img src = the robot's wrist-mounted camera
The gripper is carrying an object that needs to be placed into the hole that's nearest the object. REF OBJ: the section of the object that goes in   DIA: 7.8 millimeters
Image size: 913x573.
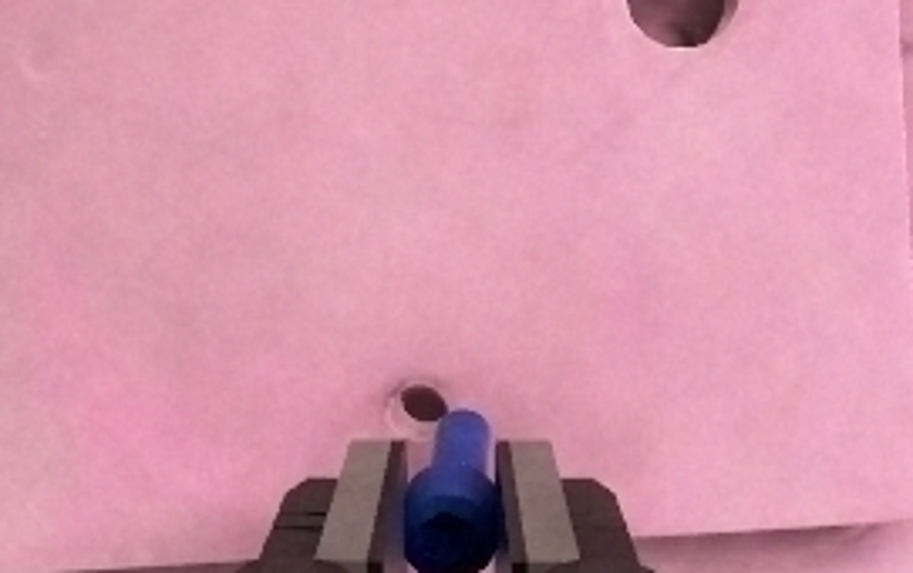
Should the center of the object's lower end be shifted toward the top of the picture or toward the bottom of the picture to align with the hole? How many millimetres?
0.8 mm down

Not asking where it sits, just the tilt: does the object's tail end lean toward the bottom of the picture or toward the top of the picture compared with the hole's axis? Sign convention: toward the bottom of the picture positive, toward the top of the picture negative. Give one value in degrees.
+15

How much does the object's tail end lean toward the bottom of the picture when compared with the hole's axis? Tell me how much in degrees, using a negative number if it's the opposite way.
+15

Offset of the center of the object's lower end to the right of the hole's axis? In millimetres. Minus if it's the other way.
+7.8

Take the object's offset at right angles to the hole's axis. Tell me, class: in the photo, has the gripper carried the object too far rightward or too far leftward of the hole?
It has carried it too far rightward.

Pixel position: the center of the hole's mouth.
(419, 413)

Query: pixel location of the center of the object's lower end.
(463, 432)

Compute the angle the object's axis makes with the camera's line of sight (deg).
28

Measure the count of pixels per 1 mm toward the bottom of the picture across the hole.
6.5

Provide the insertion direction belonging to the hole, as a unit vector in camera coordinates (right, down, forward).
[0.08, -0.10, 0.99]

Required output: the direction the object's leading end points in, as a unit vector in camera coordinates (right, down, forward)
[0.09, -0.35, 0.93]

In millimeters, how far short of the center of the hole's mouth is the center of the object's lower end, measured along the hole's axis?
Can't tell exactly from nearly end-on: probably 0 to 19 mm. A look from the side would help.

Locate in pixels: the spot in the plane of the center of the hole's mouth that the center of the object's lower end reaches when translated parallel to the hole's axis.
(470, 409)

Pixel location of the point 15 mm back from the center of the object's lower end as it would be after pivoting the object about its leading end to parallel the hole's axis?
(456, 459)
